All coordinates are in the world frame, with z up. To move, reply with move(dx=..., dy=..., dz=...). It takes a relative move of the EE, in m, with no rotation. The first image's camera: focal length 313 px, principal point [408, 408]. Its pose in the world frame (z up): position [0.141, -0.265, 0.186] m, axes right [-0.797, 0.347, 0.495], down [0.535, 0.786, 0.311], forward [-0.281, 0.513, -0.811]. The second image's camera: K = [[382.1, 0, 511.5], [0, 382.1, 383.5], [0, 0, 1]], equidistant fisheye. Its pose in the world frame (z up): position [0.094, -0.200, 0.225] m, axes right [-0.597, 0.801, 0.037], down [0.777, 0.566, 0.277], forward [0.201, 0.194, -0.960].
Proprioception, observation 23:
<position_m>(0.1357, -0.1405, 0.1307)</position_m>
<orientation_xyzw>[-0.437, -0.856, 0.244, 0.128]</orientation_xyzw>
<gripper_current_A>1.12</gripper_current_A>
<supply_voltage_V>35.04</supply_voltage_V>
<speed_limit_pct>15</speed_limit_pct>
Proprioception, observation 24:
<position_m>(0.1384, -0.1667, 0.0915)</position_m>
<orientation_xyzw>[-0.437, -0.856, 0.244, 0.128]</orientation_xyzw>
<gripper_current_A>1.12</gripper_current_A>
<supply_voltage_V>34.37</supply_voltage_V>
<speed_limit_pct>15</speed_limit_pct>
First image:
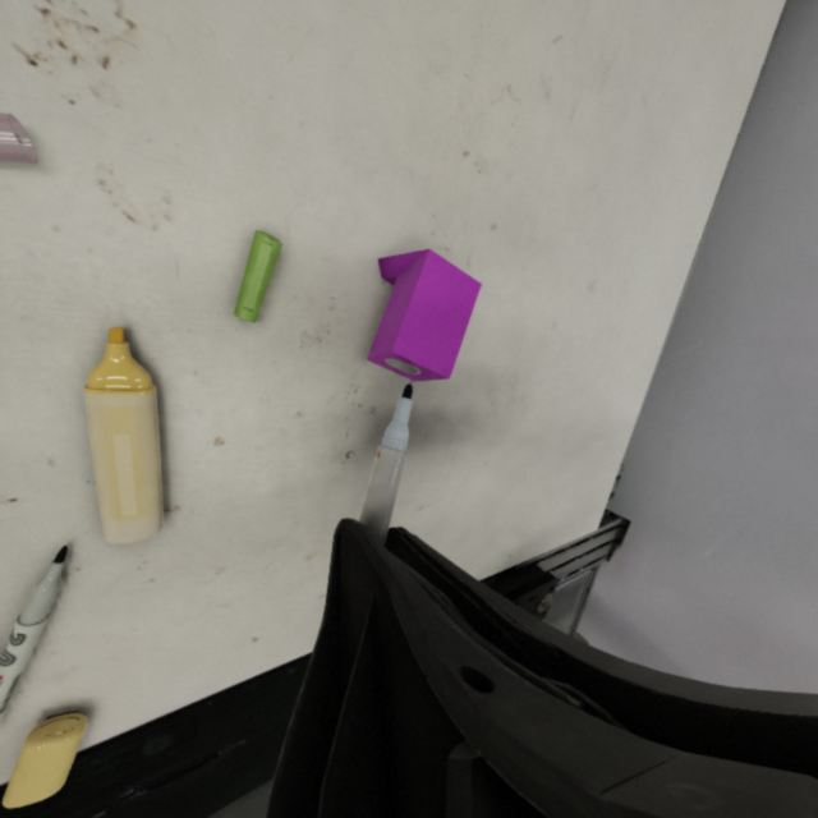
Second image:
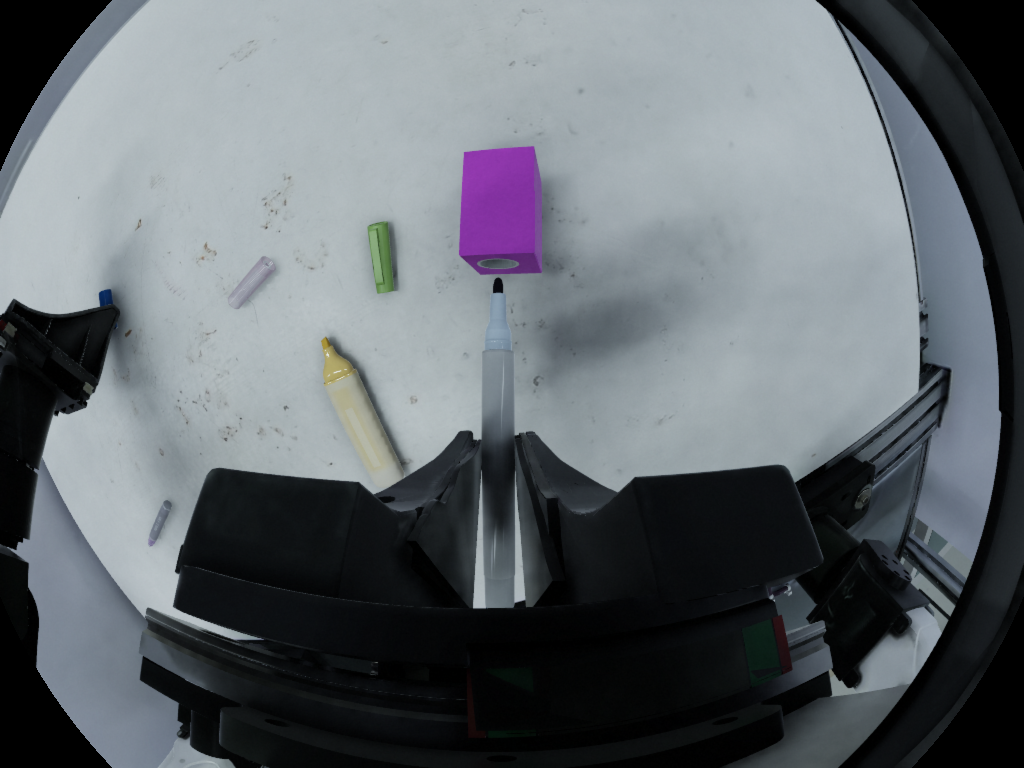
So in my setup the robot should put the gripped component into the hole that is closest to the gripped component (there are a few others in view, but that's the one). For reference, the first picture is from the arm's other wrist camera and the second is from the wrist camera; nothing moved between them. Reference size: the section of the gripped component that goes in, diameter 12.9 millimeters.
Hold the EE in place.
move(dx=0.0000, dy=0.0000, dz=0.0000)
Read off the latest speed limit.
15%
